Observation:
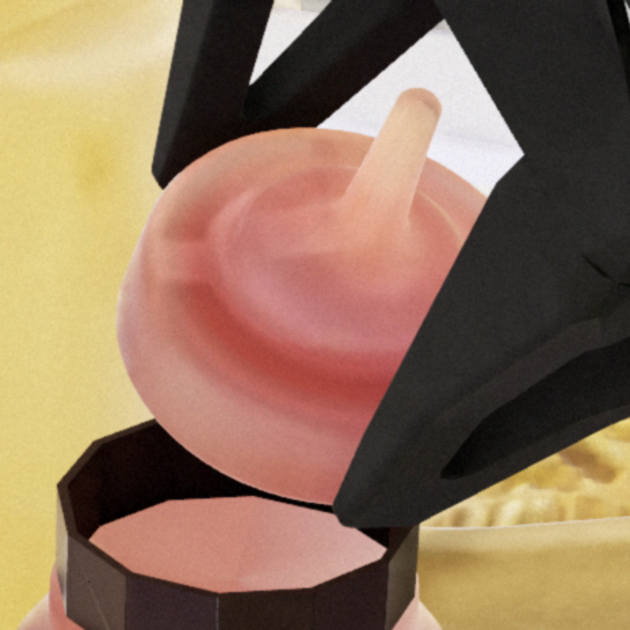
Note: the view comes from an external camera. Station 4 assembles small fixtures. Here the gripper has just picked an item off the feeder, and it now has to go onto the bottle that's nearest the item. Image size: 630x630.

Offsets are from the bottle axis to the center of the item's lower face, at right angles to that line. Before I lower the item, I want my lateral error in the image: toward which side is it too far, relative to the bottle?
The right.
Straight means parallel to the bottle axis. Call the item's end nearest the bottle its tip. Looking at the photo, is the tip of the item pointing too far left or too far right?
It's pointing too far left.
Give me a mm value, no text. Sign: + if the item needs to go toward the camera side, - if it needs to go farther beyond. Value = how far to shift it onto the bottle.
5
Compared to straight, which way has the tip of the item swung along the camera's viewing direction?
Away from the camera
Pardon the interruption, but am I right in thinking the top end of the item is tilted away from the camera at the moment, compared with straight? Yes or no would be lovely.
No
